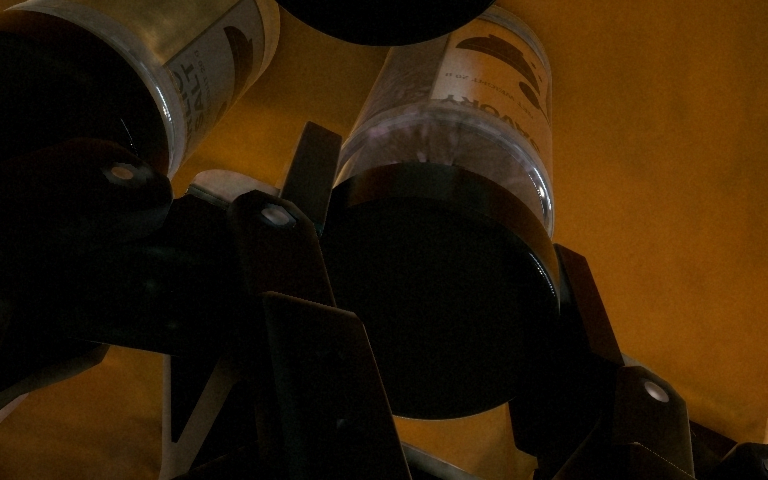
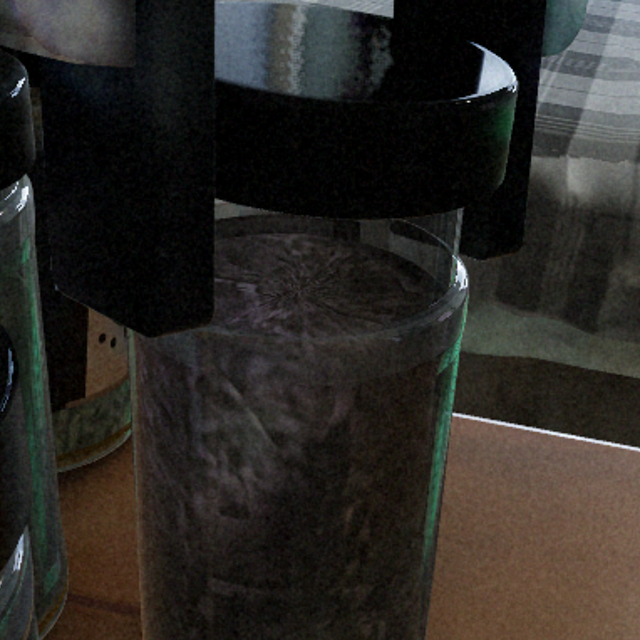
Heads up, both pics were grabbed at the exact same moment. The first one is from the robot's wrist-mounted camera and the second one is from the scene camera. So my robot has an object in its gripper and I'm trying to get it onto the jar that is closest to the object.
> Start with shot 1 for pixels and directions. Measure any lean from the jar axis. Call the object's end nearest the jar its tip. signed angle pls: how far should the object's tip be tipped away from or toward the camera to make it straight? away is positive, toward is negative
+2°

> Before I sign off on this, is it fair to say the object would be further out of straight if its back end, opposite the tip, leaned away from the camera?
Yes

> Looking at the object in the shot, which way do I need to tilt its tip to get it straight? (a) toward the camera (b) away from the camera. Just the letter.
b

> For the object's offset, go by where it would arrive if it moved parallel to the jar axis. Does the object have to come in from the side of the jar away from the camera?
Yes

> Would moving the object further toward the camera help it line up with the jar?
Yes
